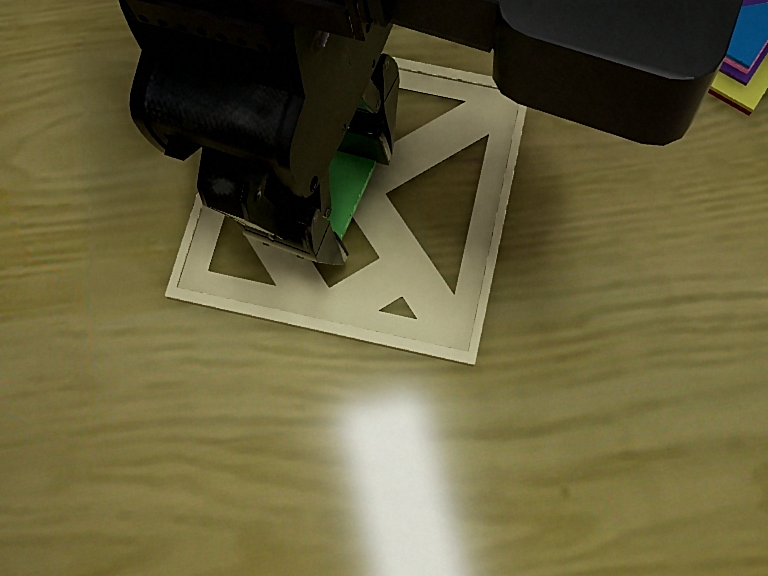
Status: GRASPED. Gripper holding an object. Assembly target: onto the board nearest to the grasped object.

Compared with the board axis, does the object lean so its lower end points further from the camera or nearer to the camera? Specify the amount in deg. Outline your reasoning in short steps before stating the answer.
Lower end at [311, 192]
10 mm back along its center line: [305, 180]
If it were straight, that would be at [309, 182]
The difference has a component of 2.5 px further from the camera
At about 2.21 px/mm, that's 2.5 / 2.21 = 1.1 mm
Its upper end leans asin(1.1 / 10) = 6° that way, so its lower end points nearer to the camera
Answer: Nearer, 6 degrees

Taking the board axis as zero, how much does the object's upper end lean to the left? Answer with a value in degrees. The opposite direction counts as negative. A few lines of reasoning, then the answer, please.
Lower end at [311, 192]
10 mm back along its center line: [305, 180]
If it were straight, that would be at [309, 182]
The difference has a component of 3.9 px to the left
At about 2.43 px/mm, that's 3.9 / 2.43 = 1.6 mm
Its upper end leans asin(1.6 / 10) = 9° that way, so its lower end points to the right
Answer: 9

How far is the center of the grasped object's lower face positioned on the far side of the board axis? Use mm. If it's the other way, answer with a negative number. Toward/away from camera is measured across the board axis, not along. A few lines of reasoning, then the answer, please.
Lower end at [311, 192], board at [355, 187]
Gap along the axis ≈ 6.7 mm
Pushed straight on, it lands at [313, 198]
Its miss has a component of 5.3 px nearer to the camera
Scale that way ≈ 2.13 px/mm
Offset = 5.3 / 2.13 = 2.5 mm
Answer: -2.5

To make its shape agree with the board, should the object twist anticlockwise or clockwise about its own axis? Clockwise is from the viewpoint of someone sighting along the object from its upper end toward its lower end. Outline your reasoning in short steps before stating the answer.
Across its lower end, its midline runs from [291, 235] to [331, 150]
Matched to the board, that would run from [298, 237] to [324, 148]
So it's rolled about 9° clockwise
Answer: Anticlockwise

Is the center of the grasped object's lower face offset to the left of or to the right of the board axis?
Left

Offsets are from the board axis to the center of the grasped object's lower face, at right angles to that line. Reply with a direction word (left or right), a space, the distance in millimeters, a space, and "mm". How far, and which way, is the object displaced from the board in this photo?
left 18.6 mm
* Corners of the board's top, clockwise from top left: [254, 40], [521, 93], [468, 352], [176, 288]
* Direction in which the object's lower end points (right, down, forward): [0.18, 0.38, 0.91]
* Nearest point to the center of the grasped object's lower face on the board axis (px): [354, 181]
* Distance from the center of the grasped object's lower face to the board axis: 18.8 mm
